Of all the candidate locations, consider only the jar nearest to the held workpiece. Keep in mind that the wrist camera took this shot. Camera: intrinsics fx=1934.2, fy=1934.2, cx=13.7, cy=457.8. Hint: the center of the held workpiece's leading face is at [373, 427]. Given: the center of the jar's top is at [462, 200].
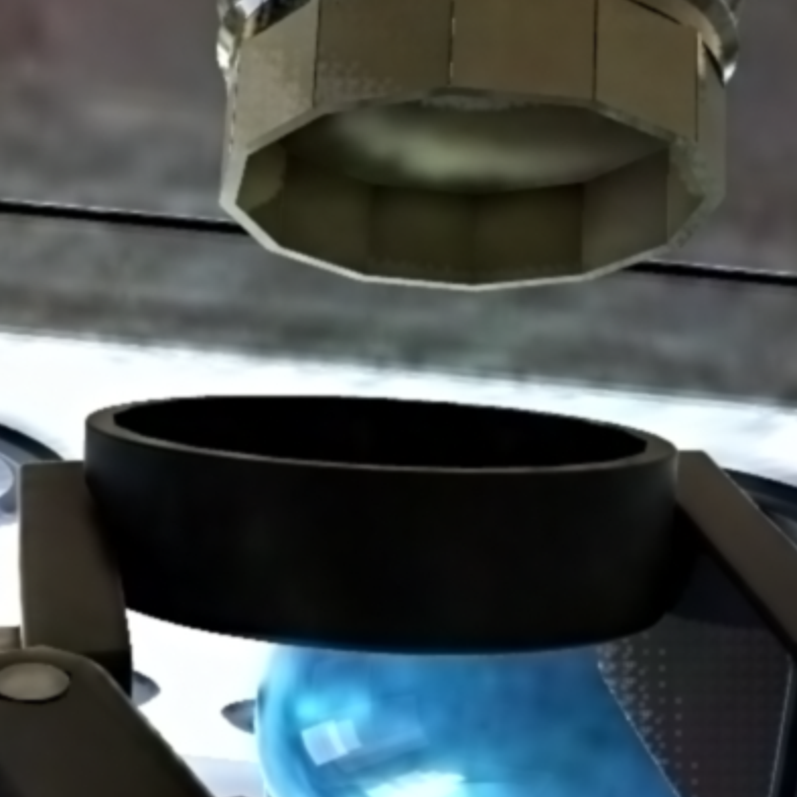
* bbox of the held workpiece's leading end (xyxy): [85, 394, 676, 472]
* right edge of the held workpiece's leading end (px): [676, 443]
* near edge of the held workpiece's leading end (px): [363, 469]
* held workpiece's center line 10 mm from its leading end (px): [367, 547]
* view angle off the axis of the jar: 66 deg
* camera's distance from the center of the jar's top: 17.0 cm
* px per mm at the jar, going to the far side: 4.8
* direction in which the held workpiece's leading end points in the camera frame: [0.03, -0.99, -0.15]
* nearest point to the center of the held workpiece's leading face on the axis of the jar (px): [452, 433]
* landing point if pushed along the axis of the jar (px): [386, 196]
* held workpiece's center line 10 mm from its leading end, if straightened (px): [367, 545]
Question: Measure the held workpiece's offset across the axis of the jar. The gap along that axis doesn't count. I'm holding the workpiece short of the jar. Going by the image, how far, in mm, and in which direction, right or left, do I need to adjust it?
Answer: 6.3 mm, right
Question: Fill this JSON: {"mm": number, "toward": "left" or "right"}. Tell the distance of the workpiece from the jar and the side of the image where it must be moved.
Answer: {"mm": 6.3, "toward": "right"}
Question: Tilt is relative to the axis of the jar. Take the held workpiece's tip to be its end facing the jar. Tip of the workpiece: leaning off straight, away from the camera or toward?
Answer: Toward
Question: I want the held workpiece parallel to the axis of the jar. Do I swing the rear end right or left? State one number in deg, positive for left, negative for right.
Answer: -1
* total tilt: 24 deg
